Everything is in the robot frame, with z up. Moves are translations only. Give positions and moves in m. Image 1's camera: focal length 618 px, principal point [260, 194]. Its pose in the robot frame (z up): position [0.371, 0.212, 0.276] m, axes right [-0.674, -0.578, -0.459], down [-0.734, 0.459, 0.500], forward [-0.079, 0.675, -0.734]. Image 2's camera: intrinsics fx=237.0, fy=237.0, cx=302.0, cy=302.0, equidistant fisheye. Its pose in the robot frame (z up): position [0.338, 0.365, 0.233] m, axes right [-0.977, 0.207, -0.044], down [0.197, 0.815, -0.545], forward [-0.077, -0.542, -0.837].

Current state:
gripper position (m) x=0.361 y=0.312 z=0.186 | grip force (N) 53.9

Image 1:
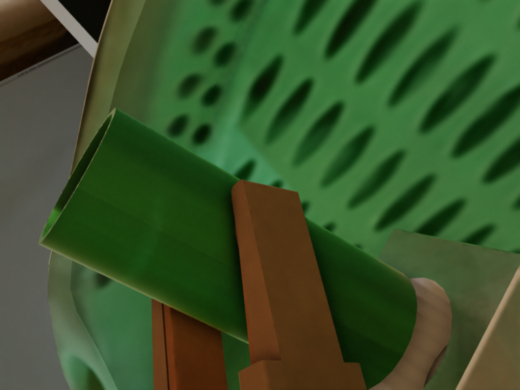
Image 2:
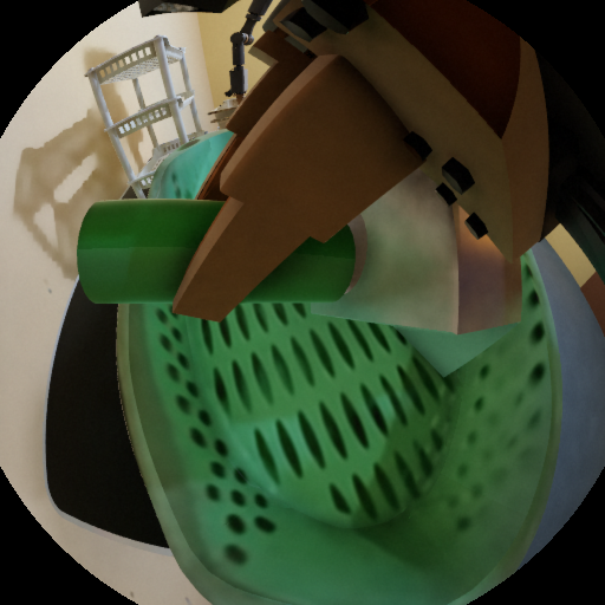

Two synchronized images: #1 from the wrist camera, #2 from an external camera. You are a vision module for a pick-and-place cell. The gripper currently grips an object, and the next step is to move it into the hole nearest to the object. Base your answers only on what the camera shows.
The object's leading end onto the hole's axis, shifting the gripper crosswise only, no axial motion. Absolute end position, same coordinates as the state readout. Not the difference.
x=0.360 y=0.308 z=0.188
